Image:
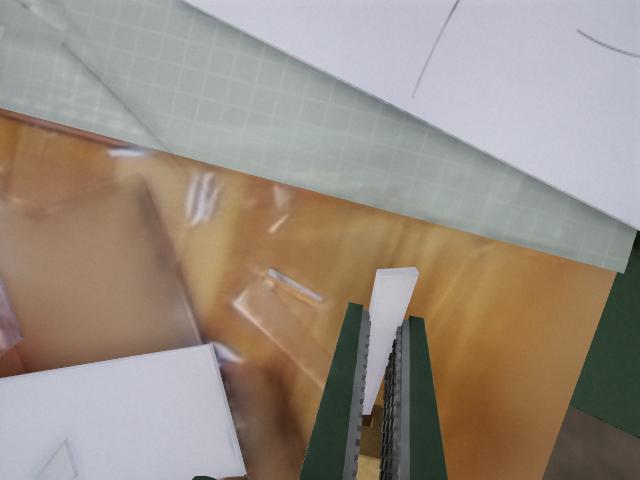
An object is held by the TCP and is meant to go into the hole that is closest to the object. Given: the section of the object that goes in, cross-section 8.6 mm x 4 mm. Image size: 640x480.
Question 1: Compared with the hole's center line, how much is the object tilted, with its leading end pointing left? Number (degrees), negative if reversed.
-1
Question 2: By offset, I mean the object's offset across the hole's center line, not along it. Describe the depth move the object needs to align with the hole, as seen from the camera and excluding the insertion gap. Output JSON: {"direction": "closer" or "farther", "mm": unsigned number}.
{"direction": "closer", "mm": 3}
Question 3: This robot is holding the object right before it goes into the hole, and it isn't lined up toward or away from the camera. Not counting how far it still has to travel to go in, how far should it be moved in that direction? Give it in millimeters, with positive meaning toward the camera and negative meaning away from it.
+3 mm
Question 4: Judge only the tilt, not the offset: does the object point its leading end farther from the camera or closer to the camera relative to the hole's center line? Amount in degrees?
0°
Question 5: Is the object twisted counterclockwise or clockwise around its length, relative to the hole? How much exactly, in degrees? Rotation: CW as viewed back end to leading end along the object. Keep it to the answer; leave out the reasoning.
14° counterclockwise
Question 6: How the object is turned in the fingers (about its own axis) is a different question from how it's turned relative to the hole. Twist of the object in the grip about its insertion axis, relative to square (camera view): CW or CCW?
CCW
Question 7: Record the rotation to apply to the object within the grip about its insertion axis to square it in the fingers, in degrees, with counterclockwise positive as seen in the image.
-14°
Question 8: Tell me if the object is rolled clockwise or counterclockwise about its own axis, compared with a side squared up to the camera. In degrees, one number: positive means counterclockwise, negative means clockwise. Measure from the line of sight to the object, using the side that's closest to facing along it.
20
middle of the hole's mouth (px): (357, 417)
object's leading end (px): (359, 411)
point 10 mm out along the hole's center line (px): (364, 395)
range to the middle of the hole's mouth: 19.2 cm
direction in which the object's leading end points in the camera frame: [-0.16, 0.88, 0.44]
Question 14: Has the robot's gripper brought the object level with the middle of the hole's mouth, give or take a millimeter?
yes
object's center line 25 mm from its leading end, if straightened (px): (376, 353)
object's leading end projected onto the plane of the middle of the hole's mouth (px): (359, 412)
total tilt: 1°
